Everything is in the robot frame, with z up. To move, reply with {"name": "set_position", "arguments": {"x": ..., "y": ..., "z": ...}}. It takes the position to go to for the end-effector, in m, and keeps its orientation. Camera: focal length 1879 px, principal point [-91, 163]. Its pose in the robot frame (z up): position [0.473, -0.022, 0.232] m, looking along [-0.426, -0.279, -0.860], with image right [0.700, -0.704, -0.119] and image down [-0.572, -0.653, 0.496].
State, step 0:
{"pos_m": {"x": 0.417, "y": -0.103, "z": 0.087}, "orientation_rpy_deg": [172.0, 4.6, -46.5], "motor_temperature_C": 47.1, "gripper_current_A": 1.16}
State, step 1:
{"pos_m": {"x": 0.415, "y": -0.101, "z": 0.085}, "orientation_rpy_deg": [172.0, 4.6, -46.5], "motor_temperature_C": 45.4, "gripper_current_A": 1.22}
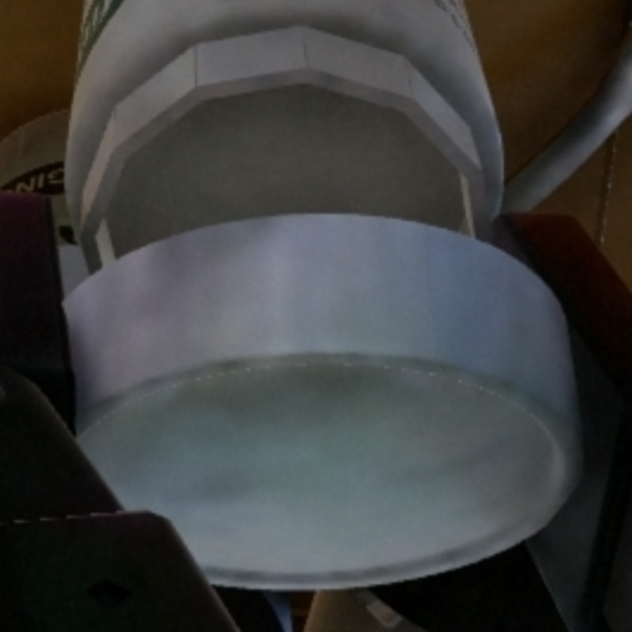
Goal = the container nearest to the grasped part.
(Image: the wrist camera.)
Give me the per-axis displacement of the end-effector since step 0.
{"x": -0.002, "y": 0.002, "z": -0.002}
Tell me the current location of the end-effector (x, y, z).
{"x": 0.415, "y": -0.101, "z": 0.085}
